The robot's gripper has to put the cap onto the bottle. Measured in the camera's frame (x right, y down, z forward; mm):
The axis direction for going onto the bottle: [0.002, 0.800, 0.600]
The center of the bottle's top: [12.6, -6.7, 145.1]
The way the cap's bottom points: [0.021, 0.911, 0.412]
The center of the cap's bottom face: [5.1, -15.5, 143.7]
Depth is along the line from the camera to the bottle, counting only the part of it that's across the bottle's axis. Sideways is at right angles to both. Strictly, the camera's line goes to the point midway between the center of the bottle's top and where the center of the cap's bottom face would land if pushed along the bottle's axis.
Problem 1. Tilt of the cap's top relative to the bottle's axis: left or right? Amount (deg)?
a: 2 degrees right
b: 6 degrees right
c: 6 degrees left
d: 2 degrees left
d
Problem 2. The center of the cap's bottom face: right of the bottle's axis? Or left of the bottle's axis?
left
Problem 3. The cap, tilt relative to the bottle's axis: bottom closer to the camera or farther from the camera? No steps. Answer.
closer
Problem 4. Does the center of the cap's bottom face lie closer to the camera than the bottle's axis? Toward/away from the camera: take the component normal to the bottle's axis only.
no
